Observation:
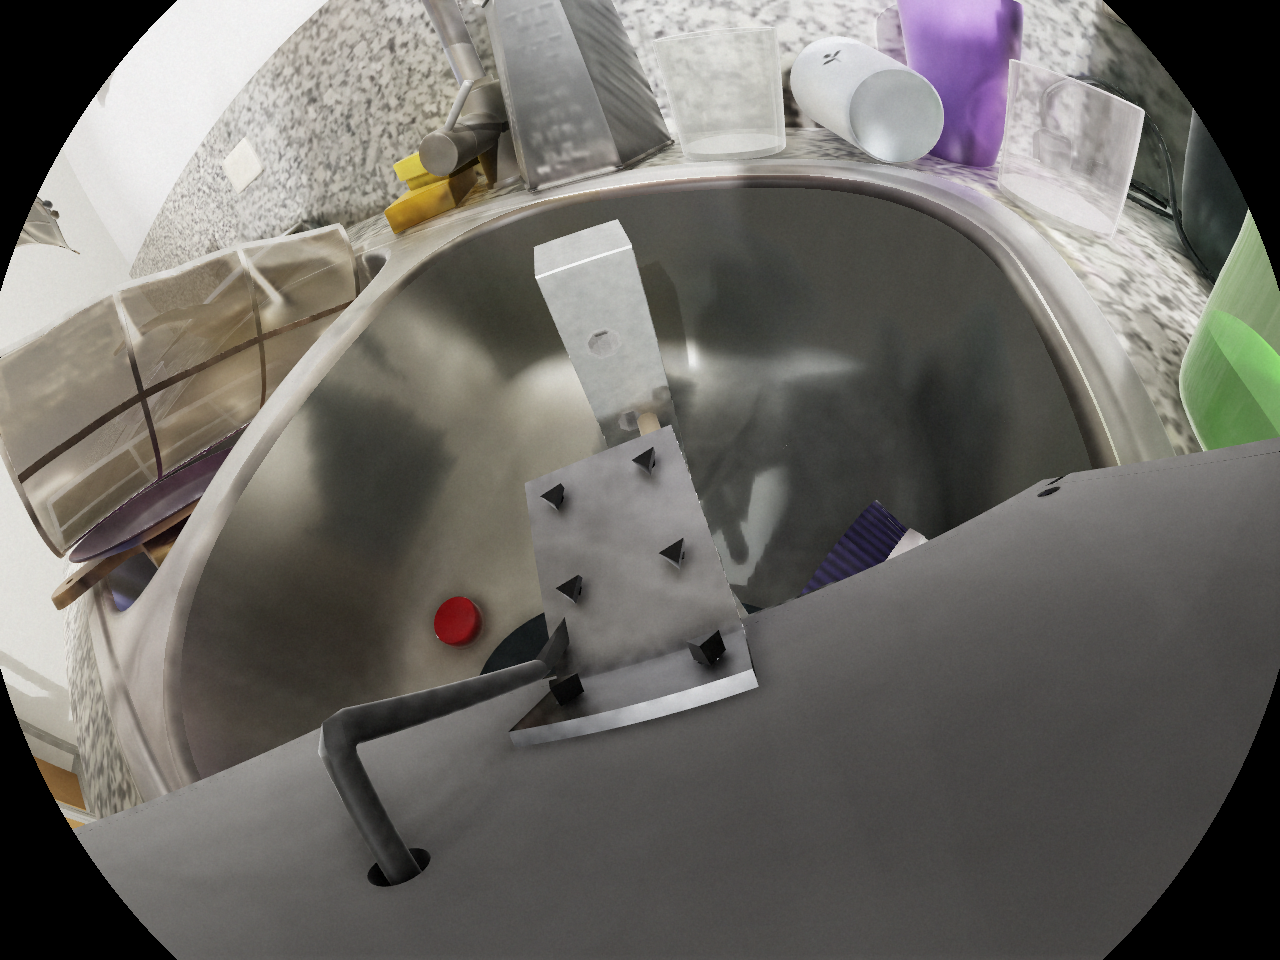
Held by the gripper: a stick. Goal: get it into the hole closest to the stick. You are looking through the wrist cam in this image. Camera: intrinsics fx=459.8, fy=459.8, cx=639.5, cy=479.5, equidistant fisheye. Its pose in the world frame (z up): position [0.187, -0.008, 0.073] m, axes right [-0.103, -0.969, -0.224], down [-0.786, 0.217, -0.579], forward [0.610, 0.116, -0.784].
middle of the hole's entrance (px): x=631, y=421
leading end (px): x=647, y=420
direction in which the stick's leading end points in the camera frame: [-0.20, -0.75, 0.63]
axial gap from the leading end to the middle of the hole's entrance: 0.9 mm
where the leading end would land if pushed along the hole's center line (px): x=646, y=419
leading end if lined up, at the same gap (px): x=631, y=422
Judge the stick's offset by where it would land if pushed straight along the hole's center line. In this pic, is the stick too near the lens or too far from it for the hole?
Too far
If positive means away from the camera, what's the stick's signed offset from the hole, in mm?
+1.9 mm
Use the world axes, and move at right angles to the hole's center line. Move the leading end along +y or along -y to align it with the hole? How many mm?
7.8 mm +y
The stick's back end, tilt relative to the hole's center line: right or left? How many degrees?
0°
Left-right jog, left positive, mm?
7.9 mm
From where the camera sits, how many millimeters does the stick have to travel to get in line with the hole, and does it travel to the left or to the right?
7.9 mm, to the left
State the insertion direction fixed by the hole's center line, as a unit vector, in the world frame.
[0.99, 0.10, 0.00]
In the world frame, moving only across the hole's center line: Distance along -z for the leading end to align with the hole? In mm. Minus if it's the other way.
-2.0
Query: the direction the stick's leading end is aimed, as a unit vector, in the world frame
[0.99, 0.11, -0.01]
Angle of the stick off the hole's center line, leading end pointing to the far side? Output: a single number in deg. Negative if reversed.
0
